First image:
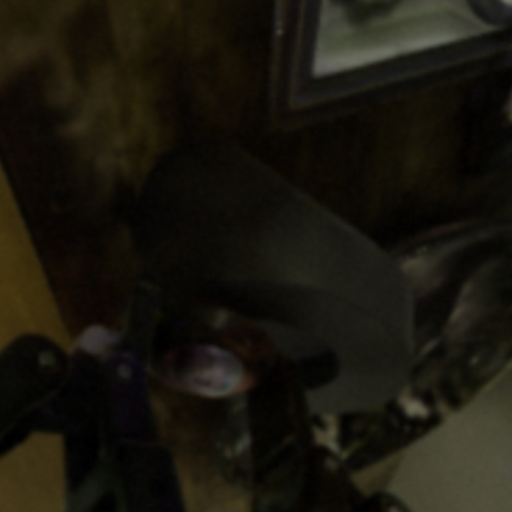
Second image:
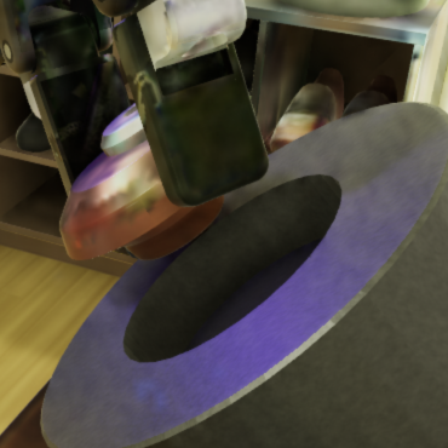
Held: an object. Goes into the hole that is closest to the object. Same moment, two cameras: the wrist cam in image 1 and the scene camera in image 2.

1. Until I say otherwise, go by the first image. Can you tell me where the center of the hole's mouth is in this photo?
[265, 358]
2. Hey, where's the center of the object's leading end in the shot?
[206, 317]
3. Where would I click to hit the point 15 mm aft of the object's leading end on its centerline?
[199, 355]
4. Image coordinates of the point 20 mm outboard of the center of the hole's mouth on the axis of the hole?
[255, 407]
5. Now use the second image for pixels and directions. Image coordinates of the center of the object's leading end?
[182, 229]
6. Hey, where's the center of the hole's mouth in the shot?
[226, 264]
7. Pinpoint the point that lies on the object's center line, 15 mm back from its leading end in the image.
[144, 177]
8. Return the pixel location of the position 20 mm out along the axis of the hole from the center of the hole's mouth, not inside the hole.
[161, 188]
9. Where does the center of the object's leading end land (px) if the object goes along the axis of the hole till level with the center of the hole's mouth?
[188, 236]
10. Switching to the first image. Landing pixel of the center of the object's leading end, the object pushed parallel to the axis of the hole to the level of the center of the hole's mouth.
[208, 312]
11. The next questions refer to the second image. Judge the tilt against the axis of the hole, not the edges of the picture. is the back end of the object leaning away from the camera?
no
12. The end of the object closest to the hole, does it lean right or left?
It leans left.
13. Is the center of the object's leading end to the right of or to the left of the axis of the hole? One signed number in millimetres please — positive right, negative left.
-2
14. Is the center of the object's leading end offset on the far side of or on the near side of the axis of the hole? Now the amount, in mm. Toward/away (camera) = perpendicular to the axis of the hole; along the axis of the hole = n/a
32 mm to the far side
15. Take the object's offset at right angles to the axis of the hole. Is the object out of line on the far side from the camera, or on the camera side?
On the far side from the camera, 32 mm.
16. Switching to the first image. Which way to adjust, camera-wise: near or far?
Far.
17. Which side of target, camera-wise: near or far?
Near.
